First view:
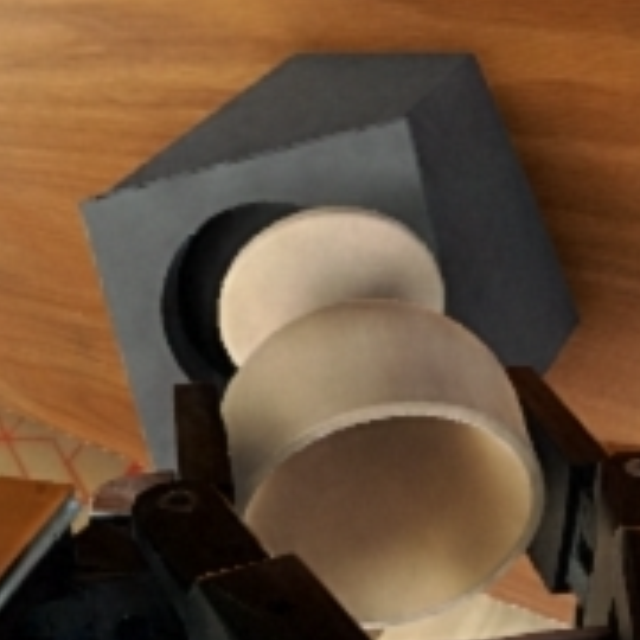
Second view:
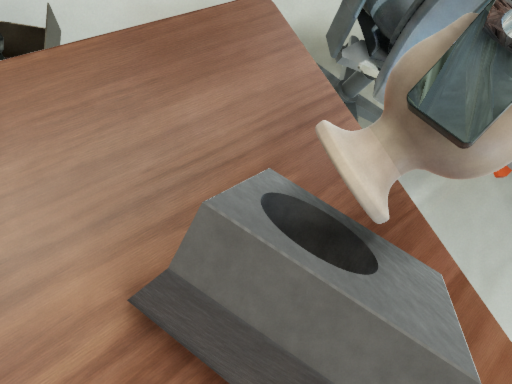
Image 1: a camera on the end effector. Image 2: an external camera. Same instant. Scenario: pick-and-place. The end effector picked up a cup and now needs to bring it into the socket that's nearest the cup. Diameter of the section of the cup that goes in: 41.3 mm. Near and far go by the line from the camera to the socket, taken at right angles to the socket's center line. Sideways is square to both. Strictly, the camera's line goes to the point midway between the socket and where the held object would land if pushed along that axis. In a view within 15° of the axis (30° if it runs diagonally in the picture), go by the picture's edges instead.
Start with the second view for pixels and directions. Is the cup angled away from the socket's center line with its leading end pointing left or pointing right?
left

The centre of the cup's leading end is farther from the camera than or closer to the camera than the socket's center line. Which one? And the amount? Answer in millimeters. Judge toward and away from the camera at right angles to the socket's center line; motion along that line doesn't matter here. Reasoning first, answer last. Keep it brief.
Leading end at (345, 175), socket at (319, 229)
Gap along the axis ≈ 17.9 mm
Pushed straight in, it lands at (319, 216)
Its miss has a component of 11.3 px farther from the camera
Scale that way ≈ 0.84 px/mm
Offset = 11.3 / 0.84 = 13.5 mm
So: 13.5 mm farther
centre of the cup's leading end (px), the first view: (330, 301)
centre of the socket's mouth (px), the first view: (269, 311)
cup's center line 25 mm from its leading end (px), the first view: (352, 386)
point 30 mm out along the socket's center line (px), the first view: (256, 343)
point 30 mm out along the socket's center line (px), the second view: (369, 152)
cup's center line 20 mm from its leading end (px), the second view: (396, 143)
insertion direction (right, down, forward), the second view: [-0.47, 0.83, 0.31]
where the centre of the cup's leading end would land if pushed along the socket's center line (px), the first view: (332, 285)

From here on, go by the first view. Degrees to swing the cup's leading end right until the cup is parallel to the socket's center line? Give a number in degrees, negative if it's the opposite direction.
11

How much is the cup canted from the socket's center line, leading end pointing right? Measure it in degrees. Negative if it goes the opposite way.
-11
